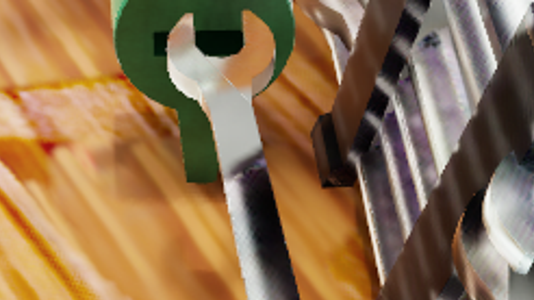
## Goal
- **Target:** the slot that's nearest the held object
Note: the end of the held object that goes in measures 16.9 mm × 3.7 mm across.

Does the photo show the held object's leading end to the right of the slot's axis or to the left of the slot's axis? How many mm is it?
right, 2 mm

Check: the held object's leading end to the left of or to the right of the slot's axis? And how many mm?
right, 2 mm

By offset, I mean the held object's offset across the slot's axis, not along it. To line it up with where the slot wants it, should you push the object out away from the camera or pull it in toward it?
Push out

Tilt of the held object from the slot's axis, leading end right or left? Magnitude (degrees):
left, 3 degrees

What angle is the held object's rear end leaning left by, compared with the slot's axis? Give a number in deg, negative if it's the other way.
-3

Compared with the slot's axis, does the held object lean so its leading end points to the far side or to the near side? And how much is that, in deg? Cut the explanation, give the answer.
near side, 1 degree
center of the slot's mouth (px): (205, 42)
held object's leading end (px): (214, 20)
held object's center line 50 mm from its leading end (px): (266, 273)
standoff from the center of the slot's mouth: 8 mm
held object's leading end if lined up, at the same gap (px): (209, 76)
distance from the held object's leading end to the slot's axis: 11 mm
